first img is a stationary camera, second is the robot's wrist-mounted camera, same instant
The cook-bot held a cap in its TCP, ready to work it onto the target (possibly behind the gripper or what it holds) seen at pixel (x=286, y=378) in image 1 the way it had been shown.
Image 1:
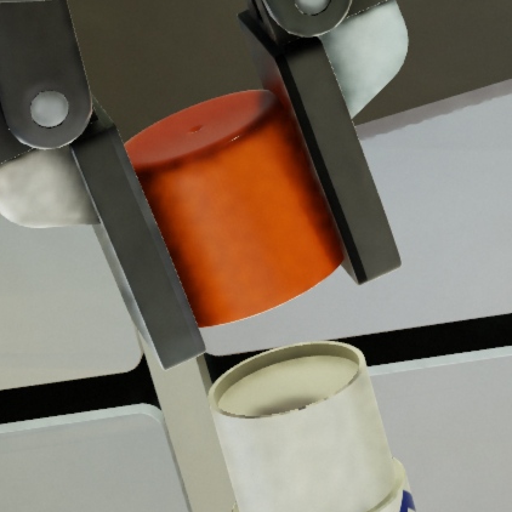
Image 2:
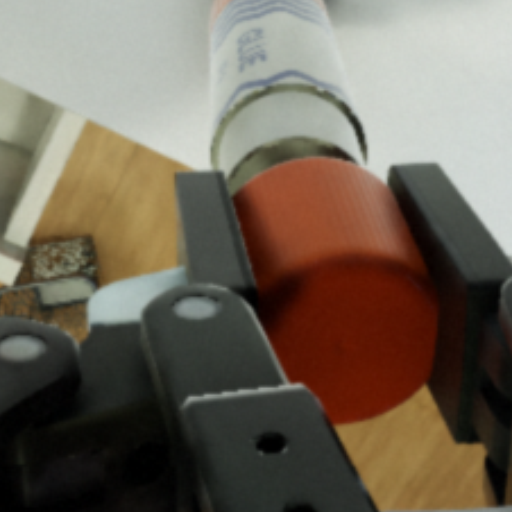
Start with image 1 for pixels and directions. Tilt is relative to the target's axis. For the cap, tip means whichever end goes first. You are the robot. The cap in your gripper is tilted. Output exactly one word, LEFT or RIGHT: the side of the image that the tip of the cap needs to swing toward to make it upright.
LEFT
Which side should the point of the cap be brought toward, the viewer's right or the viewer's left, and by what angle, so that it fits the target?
The viewer's left, 7°
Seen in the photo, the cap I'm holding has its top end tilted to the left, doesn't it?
Yes
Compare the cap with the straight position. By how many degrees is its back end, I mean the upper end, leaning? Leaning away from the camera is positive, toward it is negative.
+4°
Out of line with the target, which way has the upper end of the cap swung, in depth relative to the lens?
Away from the lens
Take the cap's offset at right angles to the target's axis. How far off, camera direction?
3.0 mm too close to the camera.
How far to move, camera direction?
3.0 mm away from the camera.
